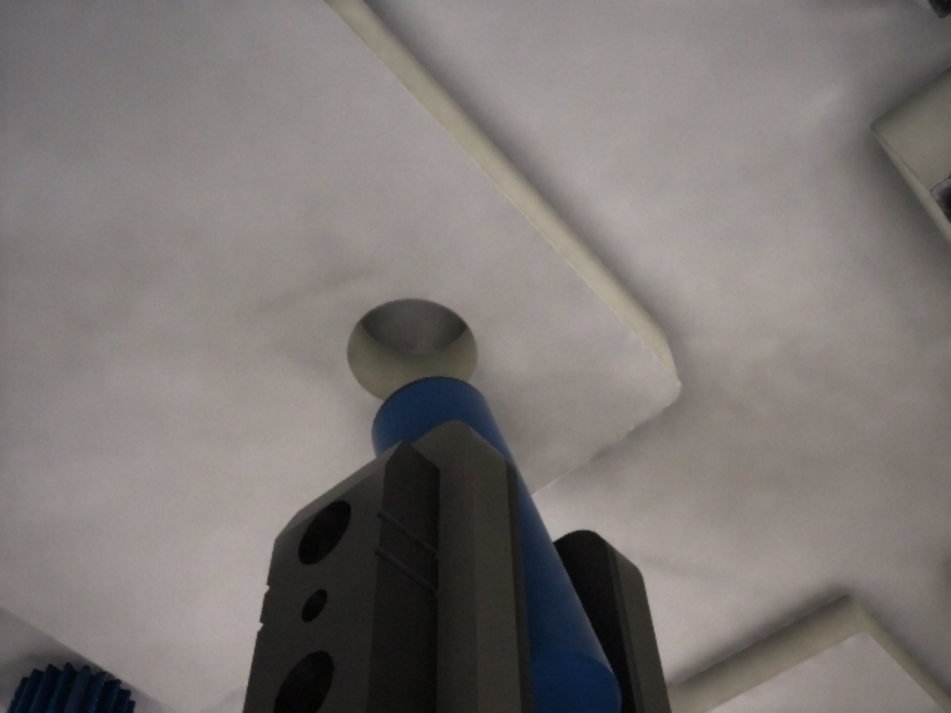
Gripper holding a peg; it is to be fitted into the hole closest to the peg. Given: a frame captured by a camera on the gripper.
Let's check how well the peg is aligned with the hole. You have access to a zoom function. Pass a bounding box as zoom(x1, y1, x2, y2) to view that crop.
zoom(310, 110, 650, 450)
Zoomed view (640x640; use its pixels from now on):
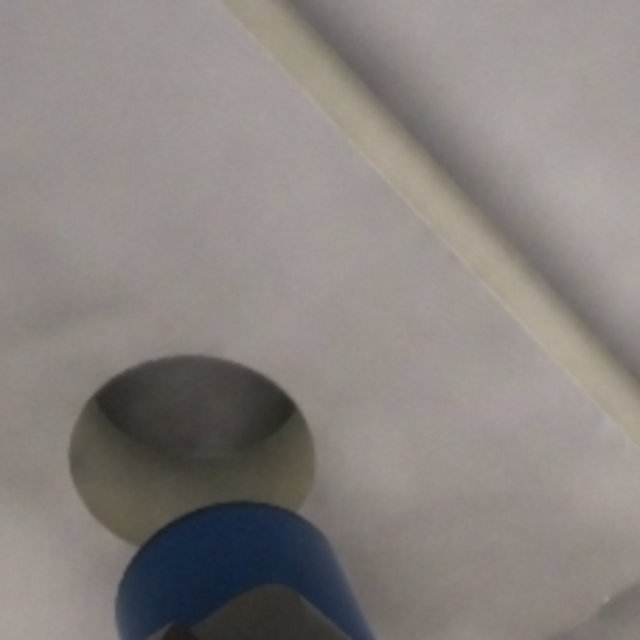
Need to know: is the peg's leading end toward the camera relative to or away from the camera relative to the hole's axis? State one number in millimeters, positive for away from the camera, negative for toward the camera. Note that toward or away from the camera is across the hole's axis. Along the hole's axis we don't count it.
3.6
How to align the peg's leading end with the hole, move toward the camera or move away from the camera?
Toward
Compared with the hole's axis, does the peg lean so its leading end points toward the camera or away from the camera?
Away
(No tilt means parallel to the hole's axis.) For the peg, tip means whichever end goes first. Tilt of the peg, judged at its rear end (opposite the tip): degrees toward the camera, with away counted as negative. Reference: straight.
7°
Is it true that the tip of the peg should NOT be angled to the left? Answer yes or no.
yes
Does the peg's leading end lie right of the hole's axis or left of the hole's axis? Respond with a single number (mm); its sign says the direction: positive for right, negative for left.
3.0
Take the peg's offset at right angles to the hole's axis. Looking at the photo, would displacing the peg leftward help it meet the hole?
Yes
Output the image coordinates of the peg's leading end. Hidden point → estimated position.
(229,599)
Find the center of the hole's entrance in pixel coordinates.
(192,461)
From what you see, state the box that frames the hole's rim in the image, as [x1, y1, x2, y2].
[70, 358, 313, 559]
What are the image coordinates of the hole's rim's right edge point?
(313,466)
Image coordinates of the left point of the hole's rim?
(69,457)
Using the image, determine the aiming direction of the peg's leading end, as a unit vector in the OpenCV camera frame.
[-0.22, -0.46, 0.86]
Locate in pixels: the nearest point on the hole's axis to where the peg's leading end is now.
(186,554)
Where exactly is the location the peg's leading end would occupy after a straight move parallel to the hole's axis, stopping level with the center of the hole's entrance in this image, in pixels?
(231,505)
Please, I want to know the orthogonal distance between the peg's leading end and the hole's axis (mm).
4.7 mm
